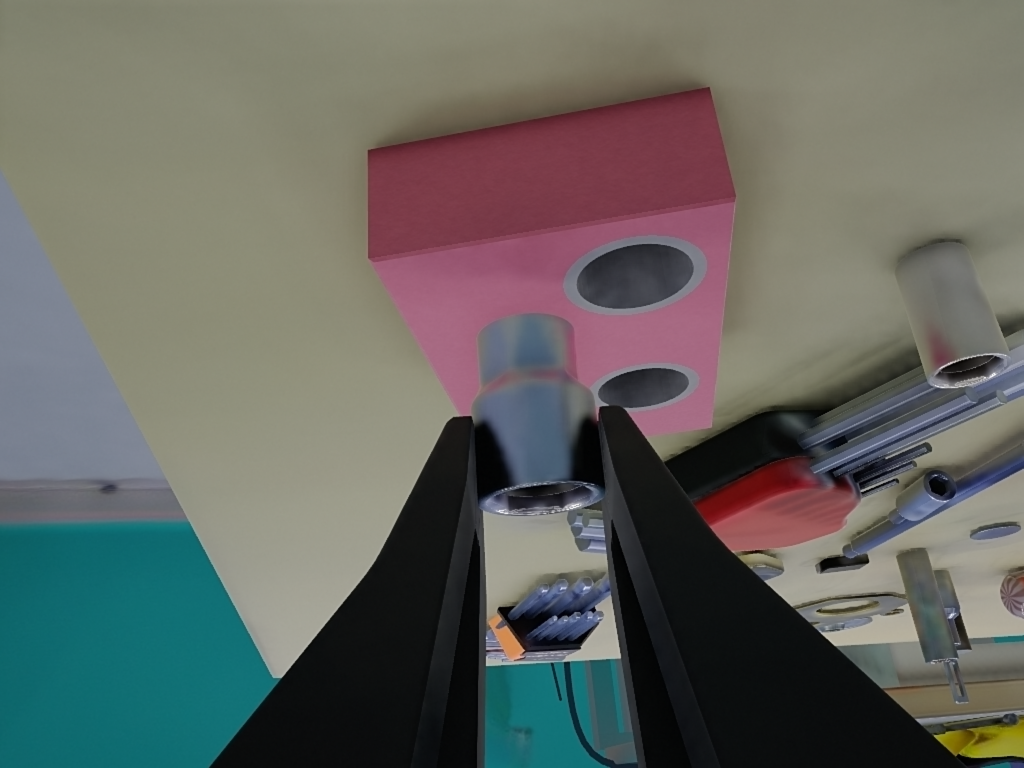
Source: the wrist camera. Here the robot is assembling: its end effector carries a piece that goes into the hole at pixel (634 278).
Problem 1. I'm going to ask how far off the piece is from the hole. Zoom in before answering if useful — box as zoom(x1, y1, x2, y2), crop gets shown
zoom(300, 70, 850, 620)
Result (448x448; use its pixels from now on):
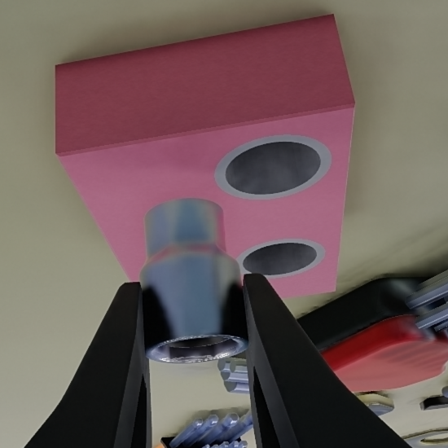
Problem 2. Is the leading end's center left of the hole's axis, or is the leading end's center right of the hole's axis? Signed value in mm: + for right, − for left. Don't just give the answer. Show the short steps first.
Leading end at (183, 215), hole at (272, 169)
Gap along the axis ≈ 10.4 mm
Pushed straight in, it lands at (178, 166)
Its miss has a component of 92.8 px left
Scale that way ≈ 5.36 px/mm
Offset = 92.8 / 5.36 = 17.3 mm
Answer: -17.3
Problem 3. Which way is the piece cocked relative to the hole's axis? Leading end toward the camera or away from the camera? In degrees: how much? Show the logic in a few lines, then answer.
Leading end at (183, 215)
20 mm back along its center line: (194, 323)
If it were straight, that would be at (193, 320)
The difference has a component of 2.8 px away from the camera
At about 2.14 px/mm, that's 2.8 / 2.14 = 1.3 mm
Its back end leans asin(1.3 / 20) = 4° that way, so its leading end points toward the camera
Answer: toward, 4°
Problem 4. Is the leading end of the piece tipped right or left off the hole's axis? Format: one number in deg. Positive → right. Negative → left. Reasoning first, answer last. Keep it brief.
Leading end at (183, 215)
20 mm back along its center line: (194, 323)
If it were straight, that would be at (193, 320)
The difference has a component of 0.1 px left
At about 5.98 px/mm, that's 0.1 / 5.98 = 0.0 mm
Its back end leans asin(0.0 / 20) = 0° that way
Answer: 0
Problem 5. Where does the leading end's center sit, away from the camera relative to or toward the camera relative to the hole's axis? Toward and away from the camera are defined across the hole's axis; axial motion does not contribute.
toward
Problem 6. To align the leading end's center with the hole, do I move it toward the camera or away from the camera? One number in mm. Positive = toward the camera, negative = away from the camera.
-5.7
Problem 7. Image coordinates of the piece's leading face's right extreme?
(223, 210)
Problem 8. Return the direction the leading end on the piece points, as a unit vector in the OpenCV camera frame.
[-0.09, -0.92, 0.38]
